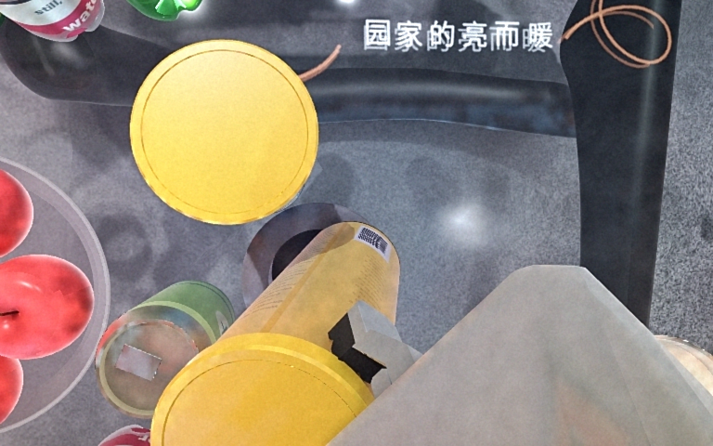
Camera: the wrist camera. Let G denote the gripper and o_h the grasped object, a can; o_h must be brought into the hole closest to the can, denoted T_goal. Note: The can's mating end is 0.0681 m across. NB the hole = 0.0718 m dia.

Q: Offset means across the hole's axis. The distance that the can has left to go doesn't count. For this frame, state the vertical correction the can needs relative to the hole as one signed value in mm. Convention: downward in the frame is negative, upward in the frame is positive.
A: -9 mm

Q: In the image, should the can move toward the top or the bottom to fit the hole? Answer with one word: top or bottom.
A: bottom

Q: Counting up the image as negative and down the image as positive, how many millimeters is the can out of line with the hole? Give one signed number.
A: -9 mm

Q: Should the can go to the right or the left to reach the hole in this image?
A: The left

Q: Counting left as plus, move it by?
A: 23 mm

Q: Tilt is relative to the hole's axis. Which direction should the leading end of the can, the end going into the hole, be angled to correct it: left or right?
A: left

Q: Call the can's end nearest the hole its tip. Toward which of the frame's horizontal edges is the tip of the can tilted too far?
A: Toward the top edge

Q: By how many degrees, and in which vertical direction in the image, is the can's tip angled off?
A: 9° up

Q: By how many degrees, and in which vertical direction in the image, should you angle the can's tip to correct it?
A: 9° down
